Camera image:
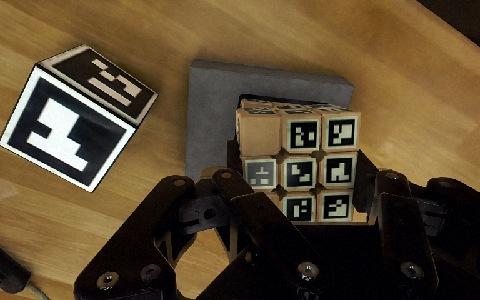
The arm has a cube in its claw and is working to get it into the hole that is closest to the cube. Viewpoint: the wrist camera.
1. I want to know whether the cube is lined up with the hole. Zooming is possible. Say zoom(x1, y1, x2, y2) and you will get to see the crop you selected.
zoom(190, 20, 430, 260)
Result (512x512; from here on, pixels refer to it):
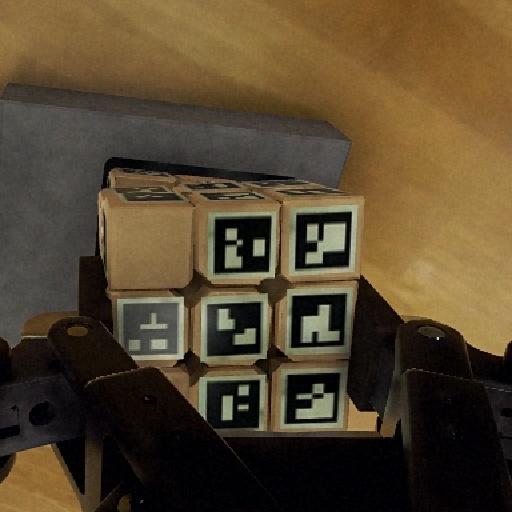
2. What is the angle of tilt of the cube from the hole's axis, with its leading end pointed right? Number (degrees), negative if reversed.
-4
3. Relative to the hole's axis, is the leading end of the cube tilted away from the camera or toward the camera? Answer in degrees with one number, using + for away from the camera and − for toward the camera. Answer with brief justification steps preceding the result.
If it were straight, the cube would be seen about 29° from end-on
It's seen about 16° from end-on
Its tail end leans 29 - 16 = 13° toward the camera, so its leading end points away from the camera
Final answer: 13
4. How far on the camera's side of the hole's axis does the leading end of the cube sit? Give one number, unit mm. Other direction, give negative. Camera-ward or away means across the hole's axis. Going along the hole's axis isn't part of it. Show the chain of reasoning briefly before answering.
Leading end at (191, 268), hole at (187, 256)
Gap along the axis ≈ 9.9 mm
Pushed straight in, it lands at (187, 254)
Its miss has a component of 2.6 px toward the camera
Scale that way ≈ 2.74 px/mm
Offset = 2.6 / 2.74 = 0.9 mm
Final answer: 0.9
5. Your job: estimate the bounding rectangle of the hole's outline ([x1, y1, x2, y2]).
[83, 155, 304, 341]
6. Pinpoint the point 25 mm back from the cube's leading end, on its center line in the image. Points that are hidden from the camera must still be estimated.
(205, 290)
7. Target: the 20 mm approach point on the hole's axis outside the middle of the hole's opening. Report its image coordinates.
(197, 287)
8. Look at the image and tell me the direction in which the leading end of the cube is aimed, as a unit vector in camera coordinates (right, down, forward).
[-0.02, -0.25, 0.97]
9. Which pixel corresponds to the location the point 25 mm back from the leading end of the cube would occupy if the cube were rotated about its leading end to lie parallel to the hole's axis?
(205, 311)
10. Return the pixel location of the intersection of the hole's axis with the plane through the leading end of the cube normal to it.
(192, 271)
